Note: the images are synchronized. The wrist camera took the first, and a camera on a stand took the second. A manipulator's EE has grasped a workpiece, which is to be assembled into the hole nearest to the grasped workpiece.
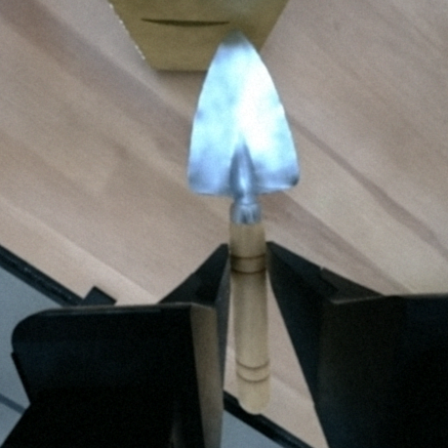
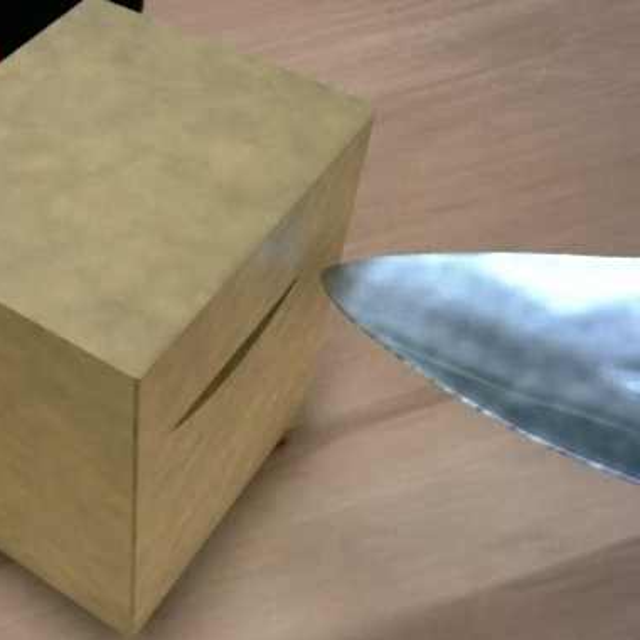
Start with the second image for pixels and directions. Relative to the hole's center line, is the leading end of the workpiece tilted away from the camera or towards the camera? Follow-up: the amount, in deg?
away, 3.6 degrees

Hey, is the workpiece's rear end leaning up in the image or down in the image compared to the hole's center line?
up

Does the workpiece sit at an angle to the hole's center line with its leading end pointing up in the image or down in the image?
down

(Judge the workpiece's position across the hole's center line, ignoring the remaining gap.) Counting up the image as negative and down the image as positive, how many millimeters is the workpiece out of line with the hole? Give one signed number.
-19.1 mm

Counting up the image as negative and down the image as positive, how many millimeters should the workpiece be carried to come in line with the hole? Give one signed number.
+19.1 mm

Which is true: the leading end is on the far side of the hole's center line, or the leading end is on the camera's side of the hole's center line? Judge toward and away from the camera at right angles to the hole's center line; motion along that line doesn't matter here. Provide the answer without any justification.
far side

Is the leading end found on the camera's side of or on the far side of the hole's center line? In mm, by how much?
far side, 11.2 mm
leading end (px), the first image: (234, 28)
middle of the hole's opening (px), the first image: (185, 23)
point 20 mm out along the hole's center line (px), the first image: (187, 72)
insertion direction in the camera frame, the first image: [0.00, -0.98, -0.19]
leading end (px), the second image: (321, 272)
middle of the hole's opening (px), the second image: (237, 358)
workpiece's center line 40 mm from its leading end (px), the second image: (564, 350)
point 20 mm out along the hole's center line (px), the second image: (347, 416)
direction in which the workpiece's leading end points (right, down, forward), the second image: [-0.83, -0.33, 0.46]
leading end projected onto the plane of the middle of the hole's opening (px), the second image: (304, 264)
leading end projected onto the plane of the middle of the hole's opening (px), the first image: (235, 20)
